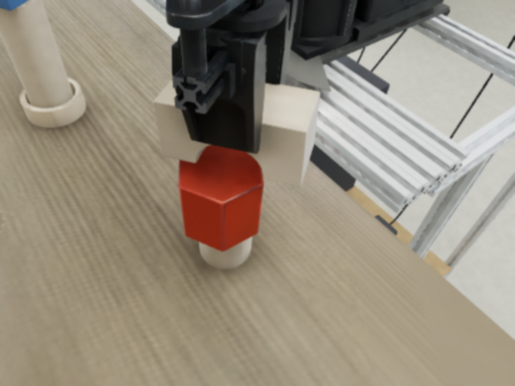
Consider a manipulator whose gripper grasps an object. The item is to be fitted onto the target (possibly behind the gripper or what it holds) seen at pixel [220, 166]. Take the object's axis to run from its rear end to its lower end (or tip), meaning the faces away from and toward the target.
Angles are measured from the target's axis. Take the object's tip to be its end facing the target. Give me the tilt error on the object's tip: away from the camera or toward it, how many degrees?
Toward the camera, 5.0°
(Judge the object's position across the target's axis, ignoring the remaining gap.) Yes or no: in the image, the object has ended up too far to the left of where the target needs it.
No
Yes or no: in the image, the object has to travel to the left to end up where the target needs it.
Yes
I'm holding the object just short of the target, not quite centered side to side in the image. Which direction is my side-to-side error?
Rightward.
